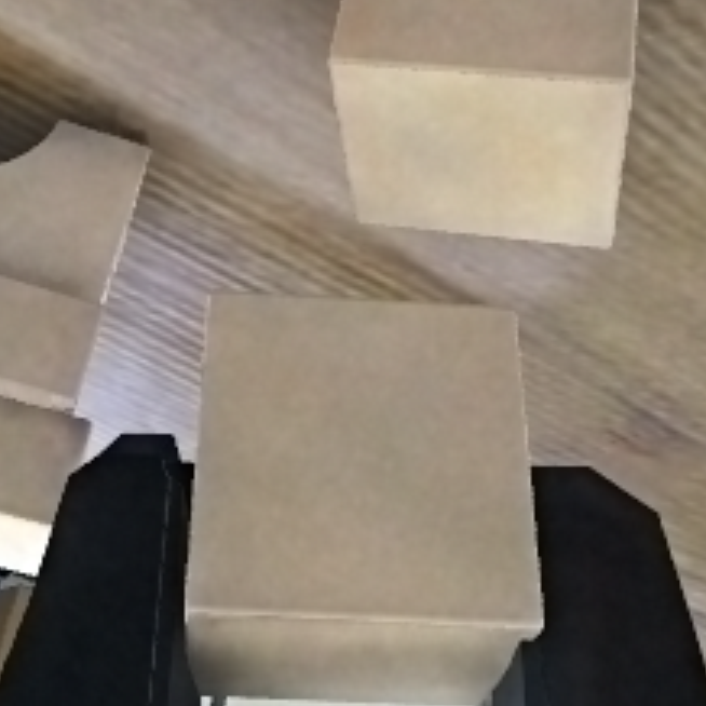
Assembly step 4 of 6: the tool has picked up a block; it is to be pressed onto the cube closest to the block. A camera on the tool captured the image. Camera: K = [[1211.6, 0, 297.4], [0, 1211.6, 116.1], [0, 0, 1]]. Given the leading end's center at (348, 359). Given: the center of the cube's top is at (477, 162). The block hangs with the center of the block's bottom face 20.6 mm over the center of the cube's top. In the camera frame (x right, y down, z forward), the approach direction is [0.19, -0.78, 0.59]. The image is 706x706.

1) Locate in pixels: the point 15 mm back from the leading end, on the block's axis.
(348, 503)

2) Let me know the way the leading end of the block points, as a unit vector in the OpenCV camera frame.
[0.03, -0.80, 0.60]

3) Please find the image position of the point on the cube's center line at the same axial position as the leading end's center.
(455, 335)

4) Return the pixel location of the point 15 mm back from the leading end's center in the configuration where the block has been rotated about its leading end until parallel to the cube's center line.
(322, 501)

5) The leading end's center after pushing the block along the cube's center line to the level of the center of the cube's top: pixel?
(378, 195)

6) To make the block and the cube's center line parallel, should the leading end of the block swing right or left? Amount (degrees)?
10° right

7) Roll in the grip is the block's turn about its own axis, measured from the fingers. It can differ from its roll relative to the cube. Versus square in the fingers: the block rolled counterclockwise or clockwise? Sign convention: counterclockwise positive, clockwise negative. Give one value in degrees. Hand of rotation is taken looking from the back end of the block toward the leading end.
-5

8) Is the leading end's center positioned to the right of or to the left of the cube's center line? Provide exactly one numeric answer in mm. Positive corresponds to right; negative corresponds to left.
-10

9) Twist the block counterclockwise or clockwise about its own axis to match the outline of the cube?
counterclockwise

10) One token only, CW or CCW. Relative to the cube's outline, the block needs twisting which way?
CCW

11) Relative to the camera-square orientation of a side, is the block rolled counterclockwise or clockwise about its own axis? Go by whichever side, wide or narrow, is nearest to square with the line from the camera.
clockwise

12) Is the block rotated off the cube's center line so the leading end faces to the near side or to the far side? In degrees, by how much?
0°

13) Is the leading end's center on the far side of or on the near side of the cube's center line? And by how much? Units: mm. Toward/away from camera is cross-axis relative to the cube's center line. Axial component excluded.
9 mm to the far side

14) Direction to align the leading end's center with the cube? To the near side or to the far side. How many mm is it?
9 mm to the near side

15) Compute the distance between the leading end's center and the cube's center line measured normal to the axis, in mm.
14
